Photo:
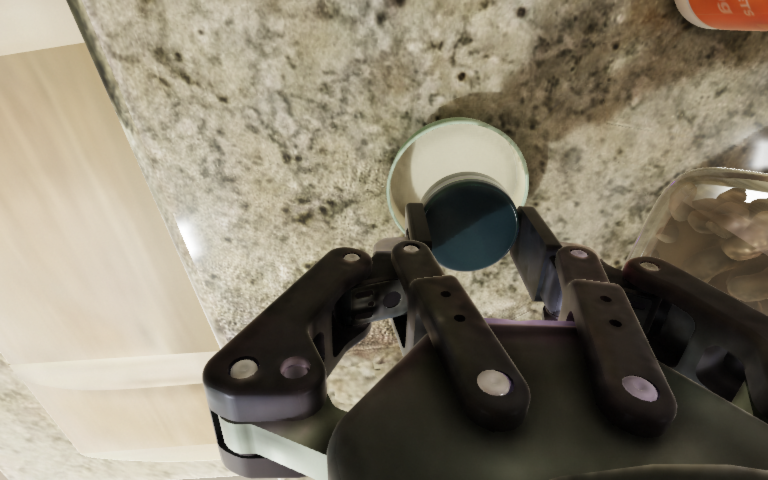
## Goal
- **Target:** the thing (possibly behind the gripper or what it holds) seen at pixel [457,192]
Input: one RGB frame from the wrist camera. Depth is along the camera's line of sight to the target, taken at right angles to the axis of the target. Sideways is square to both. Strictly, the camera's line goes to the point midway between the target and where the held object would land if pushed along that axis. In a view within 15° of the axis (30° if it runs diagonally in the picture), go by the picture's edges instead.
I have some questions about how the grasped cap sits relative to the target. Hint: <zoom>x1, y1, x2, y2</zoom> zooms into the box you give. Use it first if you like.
<zoom>320, 10, 600, 290</zoom>
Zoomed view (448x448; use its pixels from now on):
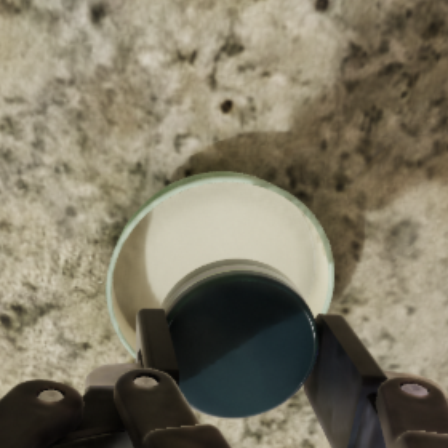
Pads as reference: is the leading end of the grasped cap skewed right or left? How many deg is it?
2 deg right
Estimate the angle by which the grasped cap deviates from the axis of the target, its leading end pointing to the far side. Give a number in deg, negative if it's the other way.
1
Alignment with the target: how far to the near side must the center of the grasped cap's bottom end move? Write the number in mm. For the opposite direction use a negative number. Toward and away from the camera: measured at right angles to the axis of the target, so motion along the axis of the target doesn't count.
-5.5
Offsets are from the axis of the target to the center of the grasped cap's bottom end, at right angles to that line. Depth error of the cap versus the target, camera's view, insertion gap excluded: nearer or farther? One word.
nearer
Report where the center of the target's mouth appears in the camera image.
[219, 291]
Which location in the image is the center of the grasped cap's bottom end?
[230, 330]
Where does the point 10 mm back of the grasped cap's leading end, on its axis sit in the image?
[235, 347]
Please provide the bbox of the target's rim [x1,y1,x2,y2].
[112, 182, 329, 385]
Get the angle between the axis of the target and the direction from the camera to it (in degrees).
23
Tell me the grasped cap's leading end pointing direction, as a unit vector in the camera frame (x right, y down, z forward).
[0.05, -0.47, 0.88]
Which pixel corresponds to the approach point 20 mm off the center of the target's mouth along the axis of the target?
[227, 317]
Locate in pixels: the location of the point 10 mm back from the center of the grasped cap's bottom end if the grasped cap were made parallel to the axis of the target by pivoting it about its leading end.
[236, 347]
